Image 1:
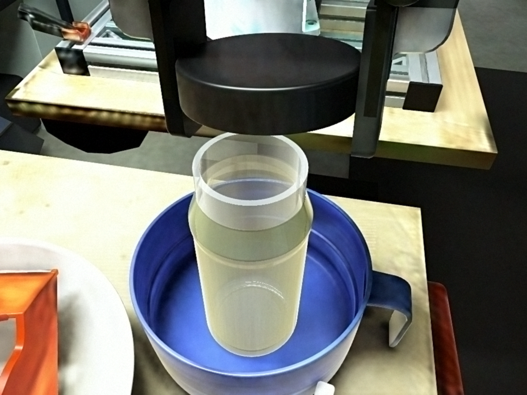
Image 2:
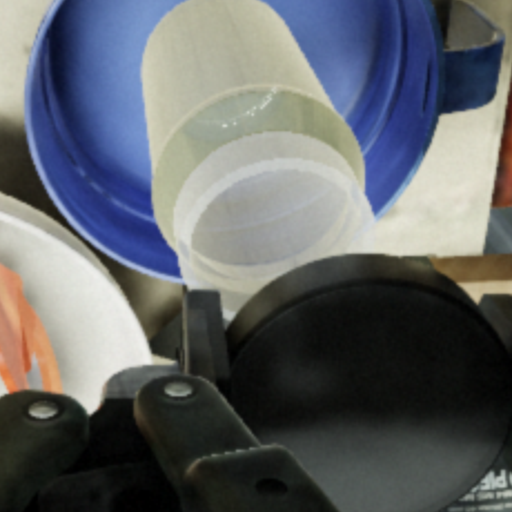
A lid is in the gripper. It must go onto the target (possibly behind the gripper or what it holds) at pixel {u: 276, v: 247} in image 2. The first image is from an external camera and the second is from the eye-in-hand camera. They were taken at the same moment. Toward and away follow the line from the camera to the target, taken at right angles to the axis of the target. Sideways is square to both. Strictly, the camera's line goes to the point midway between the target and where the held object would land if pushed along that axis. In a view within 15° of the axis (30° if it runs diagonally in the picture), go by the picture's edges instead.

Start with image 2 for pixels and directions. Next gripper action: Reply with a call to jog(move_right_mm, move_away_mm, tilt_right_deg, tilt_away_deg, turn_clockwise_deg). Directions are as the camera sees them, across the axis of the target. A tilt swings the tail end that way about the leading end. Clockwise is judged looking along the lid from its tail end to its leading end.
jog(-5.0, -10.2, 1, 11, 0)
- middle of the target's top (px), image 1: [250, 163]
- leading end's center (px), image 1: [270, 96]
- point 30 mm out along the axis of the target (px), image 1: [249, 88]
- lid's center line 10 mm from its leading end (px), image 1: [269, 60]
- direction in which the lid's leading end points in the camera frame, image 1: [0.02, 0.83, 0.56]
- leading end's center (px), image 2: [352, 382]
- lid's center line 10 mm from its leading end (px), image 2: [362, 413]
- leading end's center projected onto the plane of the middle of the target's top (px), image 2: [313, 278]
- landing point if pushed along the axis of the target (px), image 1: [267, 183]
